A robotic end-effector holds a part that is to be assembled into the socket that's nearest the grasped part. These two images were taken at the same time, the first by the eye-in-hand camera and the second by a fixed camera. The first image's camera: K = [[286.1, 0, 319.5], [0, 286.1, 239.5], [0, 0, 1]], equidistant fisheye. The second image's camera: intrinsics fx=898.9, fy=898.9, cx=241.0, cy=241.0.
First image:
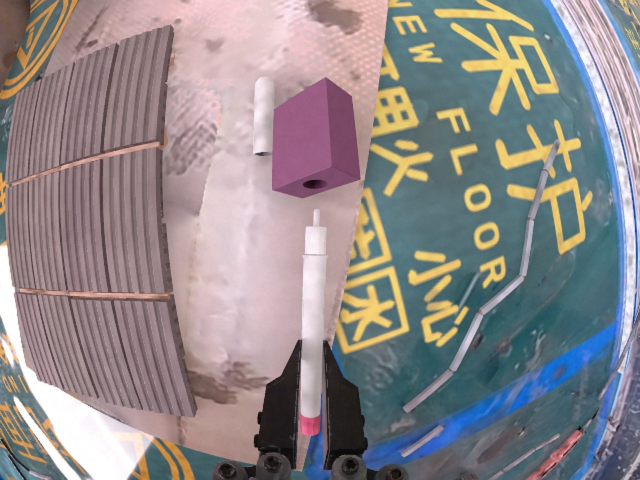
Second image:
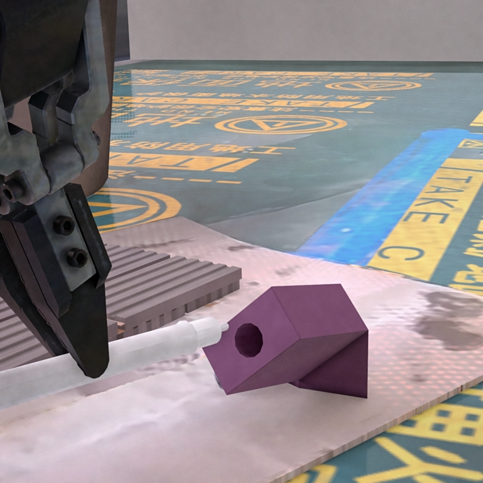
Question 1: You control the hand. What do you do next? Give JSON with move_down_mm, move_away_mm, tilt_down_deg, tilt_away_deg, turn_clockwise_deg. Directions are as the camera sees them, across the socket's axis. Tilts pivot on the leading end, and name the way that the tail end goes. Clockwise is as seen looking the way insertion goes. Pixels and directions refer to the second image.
{"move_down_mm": 6.0, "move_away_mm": 1.8, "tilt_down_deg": -7, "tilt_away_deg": -6, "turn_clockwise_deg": 0}
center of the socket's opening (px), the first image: [315, 184]
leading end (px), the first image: [316, 208]
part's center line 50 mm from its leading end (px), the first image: [313, 317]
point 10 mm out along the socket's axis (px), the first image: [316, 203]
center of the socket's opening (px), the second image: [248, 340]
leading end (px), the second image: [227, 325]
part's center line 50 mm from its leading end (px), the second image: [120, 356]
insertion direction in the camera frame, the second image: [0.58, 0.02, 0.81]
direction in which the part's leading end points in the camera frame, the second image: [0.65, -0.12, 0.75]
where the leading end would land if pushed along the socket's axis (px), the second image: [250, 323]
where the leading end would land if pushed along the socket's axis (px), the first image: [315, 179]
